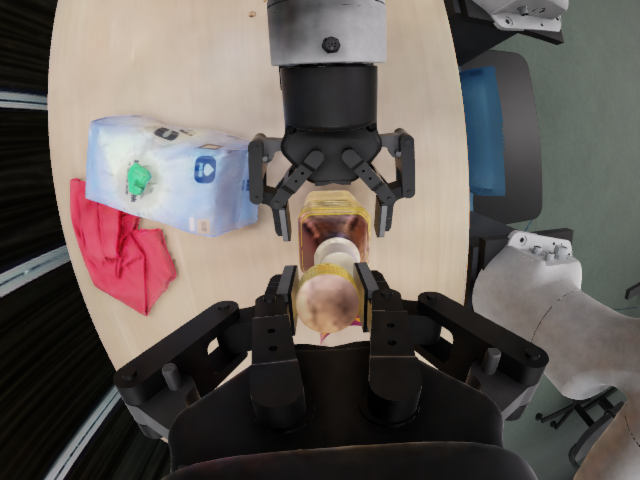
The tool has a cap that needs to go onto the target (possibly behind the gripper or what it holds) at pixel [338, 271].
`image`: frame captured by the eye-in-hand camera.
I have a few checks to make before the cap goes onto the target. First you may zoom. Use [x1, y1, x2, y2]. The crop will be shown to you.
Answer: [260, 230, 370, 340]
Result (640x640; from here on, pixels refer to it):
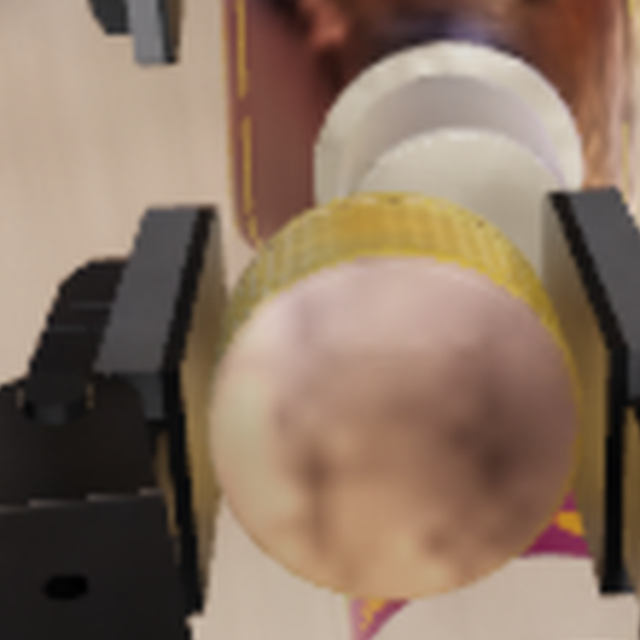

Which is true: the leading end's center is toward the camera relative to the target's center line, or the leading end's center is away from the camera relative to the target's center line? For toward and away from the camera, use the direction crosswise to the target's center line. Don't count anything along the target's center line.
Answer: Away

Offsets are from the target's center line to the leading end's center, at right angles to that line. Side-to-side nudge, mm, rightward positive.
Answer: 8 mm

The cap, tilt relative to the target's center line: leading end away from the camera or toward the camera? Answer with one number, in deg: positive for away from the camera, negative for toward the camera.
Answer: 9

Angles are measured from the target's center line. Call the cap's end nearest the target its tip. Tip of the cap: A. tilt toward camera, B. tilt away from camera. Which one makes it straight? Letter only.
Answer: A

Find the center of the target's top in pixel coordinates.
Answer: (459, 243)

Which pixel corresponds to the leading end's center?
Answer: (388, 356)

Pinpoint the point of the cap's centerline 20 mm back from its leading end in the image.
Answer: (394, 425)

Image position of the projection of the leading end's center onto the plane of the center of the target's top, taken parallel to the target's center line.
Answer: (385, 269)

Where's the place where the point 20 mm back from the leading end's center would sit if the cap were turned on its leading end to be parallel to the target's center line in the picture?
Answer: (393, 460)
